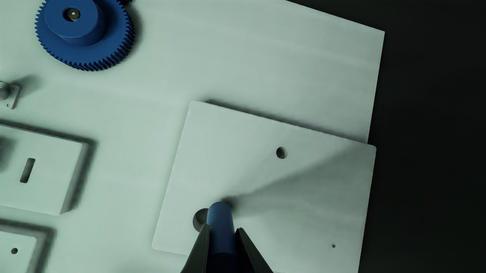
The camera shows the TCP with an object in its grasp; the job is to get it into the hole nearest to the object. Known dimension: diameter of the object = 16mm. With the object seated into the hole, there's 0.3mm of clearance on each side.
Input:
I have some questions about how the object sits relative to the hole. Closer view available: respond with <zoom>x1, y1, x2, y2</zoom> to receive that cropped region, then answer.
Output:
<zoom>140, 133, 280, 273</zoom>
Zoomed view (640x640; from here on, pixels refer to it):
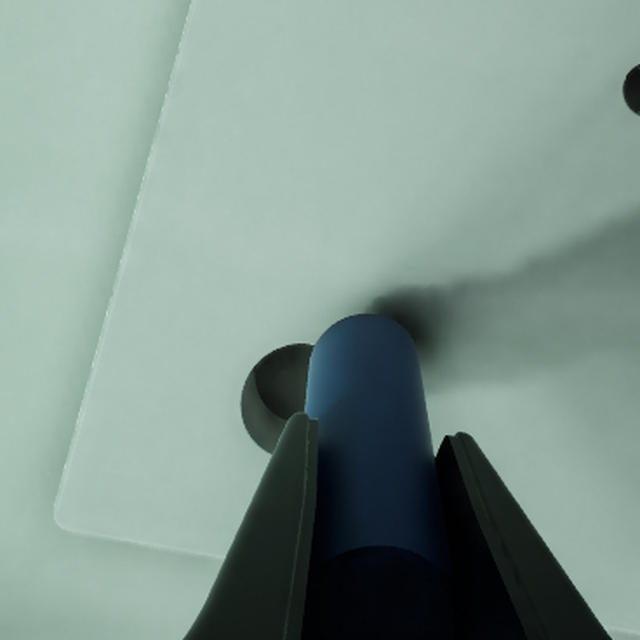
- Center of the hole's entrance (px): (298, 401)
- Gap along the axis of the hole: 5 mm

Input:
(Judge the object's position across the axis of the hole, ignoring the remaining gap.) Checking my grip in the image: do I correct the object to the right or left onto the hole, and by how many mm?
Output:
Left, 9 mm
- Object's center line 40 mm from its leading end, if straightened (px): (358, 492)
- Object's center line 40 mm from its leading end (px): (370, 558)
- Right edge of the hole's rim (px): (354, 407)
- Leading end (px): (364, 364)
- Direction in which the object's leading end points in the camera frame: [-0.14, -0.08, 0.99]

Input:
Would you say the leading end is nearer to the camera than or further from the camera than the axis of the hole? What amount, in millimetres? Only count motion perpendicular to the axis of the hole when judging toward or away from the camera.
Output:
Nearer, 8 mm

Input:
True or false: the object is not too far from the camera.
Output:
True
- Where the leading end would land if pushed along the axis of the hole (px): (365, 353)

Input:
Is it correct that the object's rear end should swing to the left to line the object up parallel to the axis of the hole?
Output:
Yes

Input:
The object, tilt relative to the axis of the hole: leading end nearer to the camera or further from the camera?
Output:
Nearer
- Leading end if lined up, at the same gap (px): (295, 414)
